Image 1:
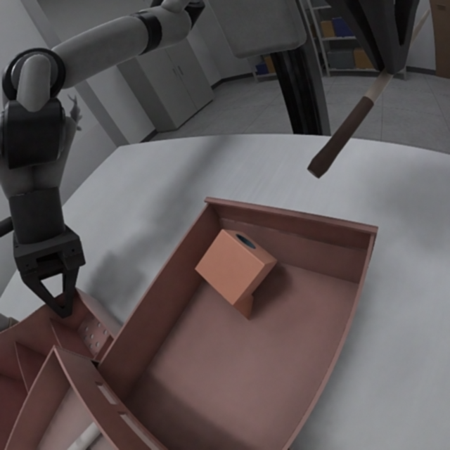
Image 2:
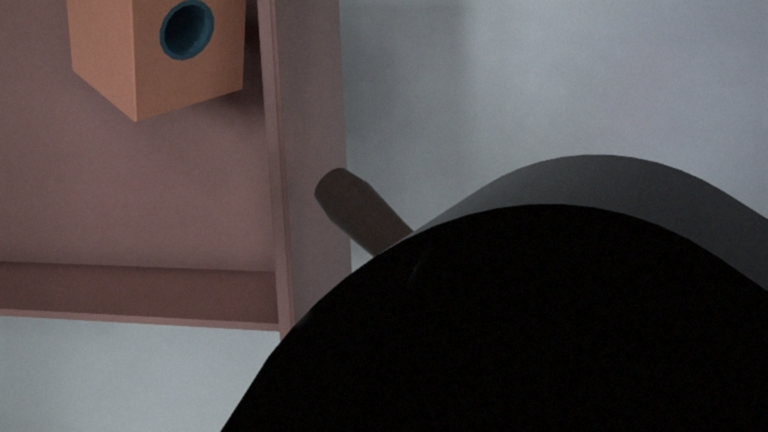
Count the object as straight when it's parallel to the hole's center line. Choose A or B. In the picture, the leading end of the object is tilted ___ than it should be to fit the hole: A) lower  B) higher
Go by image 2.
B
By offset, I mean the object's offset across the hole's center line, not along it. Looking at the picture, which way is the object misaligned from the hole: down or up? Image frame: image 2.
Down
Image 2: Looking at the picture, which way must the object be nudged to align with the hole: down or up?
Up
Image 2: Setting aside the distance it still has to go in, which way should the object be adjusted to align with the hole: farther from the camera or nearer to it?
Nearer
